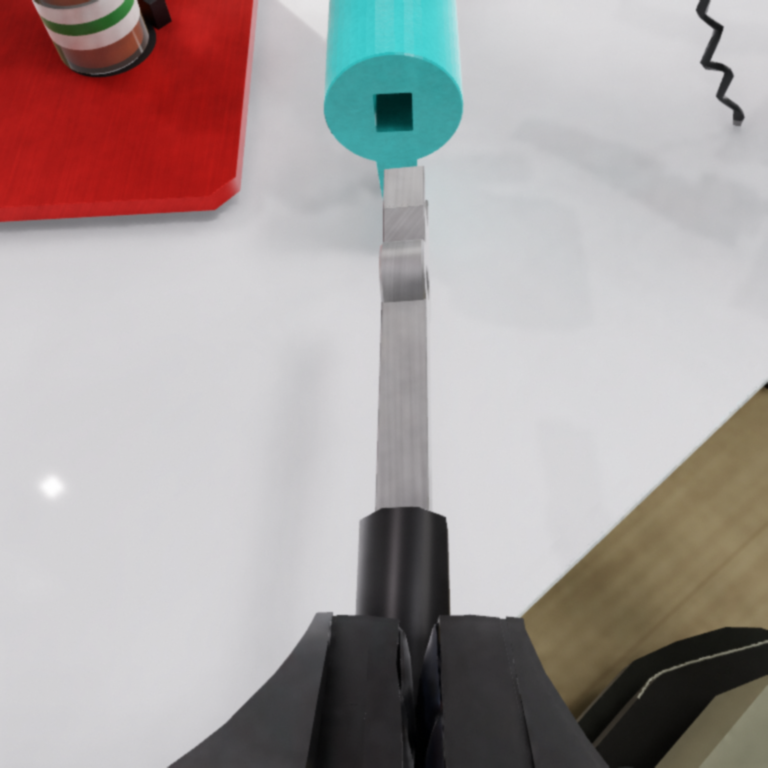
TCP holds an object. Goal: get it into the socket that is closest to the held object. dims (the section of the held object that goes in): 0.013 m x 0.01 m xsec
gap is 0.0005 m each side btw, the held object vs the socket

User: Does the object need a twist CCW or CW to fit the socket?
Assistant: It needs a 4.3° twist CW.
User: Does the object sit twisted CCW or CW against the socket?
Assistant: It sits twisted 4.3° CCW.
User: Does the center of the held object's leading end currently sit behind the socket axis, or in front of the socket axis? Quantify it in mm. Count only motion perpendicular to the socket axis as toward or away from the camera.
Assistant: 9.7 mm in front
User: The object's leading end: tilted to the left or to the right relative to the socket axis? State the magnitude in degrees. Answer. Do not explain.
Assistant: 1.1° right
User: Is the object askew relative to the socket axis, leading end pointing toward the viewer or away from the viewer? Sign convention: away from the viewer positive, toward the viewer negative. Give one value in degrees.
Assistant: +5.8
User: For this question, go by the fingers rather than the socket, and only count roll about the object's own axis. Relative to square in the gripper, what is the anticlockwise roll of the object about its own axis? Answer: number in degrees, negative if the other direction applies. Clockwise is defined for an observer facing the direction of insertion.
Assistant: +7.8
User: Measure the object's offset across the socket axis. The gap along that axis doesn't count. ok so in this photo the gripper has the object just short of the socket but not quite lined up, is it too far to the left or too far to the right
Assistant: too far to the right
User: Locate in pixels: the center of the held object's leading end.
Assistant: (406, 186)
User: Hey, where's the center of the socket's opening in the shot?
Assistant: (393, 113)
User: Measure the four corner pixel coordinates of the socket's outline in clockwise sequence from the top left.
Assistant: (372, 94), (411, 92), (413, 130), (376, 132)
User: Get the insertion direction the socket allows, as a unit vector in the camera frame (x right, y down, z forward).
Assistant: [0.00, -0.88, 0.48]
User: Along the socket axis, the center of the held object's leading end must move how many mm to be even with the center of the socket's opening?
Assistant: 37.4 mm
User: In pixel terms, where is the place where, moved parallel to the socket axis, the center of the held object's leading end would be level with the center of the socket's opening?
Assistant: (404, 85)
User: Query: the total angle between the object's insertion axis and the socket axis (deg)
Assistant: 5.9
